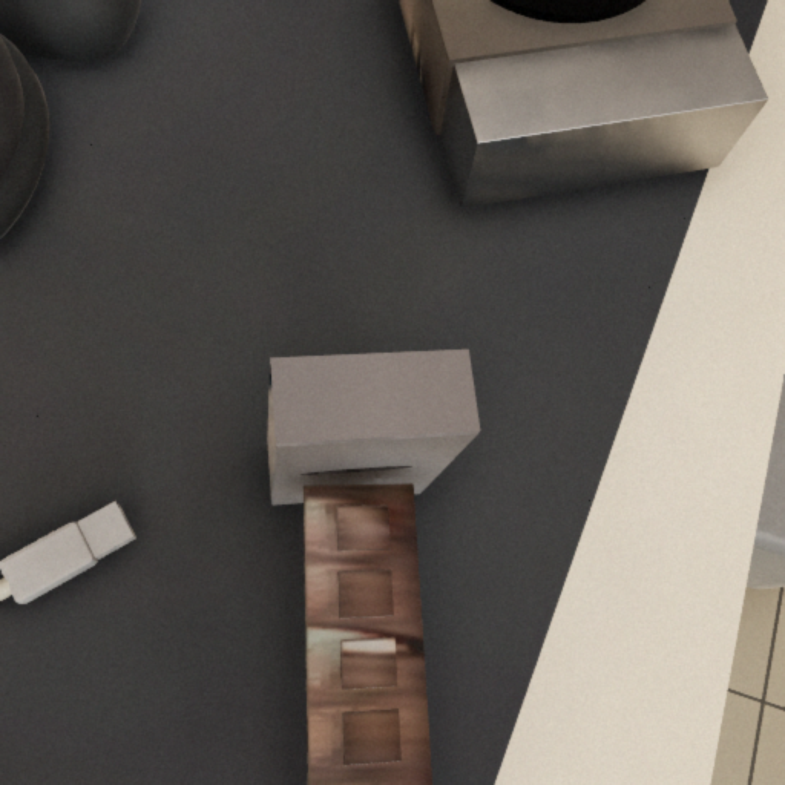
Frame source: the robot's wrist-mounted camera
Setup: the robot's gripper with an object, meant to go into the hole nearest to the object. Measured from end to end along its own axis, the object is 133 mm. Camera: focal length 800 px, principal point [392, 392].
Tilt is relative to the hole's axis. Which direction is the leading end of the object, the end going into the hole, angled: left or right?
right
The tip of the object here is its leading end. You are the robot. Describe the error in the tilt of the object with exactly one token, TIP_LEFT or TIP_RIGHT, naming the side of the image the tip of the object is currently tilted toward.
TIP_RIGHT
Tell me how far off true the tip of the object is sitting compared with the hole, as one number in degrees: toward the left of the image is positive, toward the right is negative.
-3.1°
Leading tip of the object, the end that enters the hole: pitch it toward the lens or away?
Toward the lens
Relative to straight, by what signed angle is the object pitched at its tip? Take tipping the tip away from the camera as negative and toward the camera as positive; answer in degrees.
-2.1°
